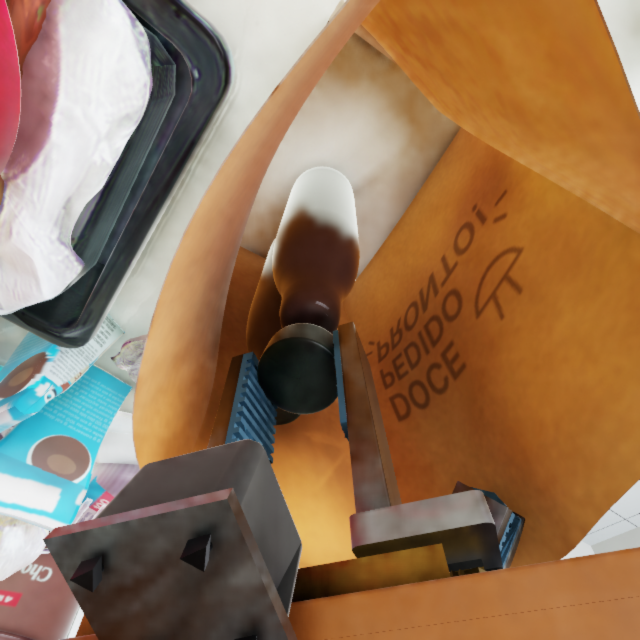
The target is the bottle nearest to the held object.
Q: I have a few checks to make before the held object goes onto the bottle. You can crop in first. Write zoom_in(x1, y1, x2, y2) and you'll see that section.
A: zoom_in(260, 290, 390, 420)
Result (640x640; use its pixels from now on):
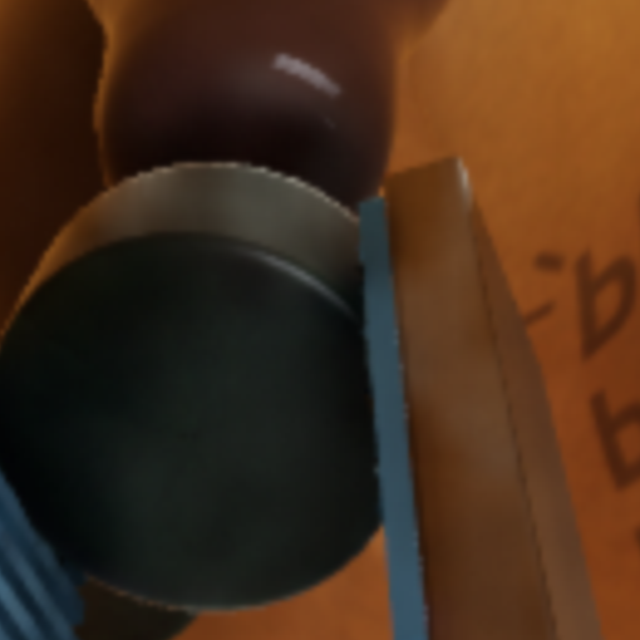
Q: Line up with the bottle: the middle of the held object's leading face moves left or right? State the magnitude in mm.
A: Right, 0.2 mm
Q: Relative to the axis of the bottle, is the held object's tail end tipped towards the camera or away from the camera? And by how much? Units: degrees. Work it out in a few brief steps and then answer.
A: If it were straight, the held object would be seen about 41° from end-on
It's seen about 28° from end-on
Its tail end leans 41 - 28 = 13° towards the camera, so its leading end points away from the camera
Answer: Towards, 13°
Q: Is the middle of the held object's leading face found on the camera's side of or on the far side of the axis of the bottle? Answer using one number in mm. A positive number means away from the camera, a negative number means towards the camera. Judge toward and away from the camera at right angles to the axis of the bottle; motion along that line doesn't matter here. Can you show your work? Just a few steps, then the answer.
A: Leading end at [222, 342], bottle at [241, 179]
Gap along the axis ≈ 17.8 mm
Pushed straight on, it lands at [235, 209]
Its miss has a component of 29.7 px away from the camera
Scale that way ≈ 9.19 px/mm
Offset = 29.7 / 9.19 = 3.2 mm
Answer: 3.2
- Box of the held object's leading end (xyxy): [29, 159, 420, 512]
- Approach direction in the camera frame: [0.03, -0.57, 0.82]
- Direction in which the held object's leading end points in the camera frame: [0.11, -0.36, 0.93]
